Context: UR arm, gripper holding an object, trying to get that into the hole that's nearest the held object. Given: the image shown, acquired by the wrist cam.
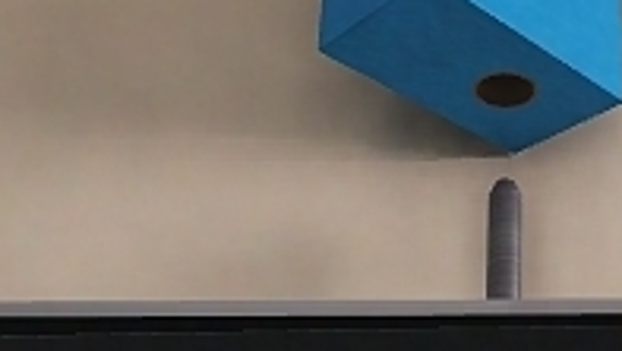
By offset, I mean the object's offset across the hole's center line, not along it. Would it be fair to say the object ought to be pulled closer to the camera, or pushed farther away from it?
pulled
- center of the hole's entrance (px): (505,90)
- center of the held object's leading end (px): (505,183)
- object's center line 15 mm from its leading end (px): (505,239)
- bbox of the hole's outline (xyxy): [476, 74, 533, 106]
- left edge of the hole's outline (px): (476,90)
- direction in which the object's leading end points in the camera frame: [0.00, -0.90, 0.43]
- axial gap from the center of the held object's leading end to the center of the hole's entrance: 22.9 mm
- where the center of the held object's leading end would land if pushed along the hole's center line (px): (506,97)
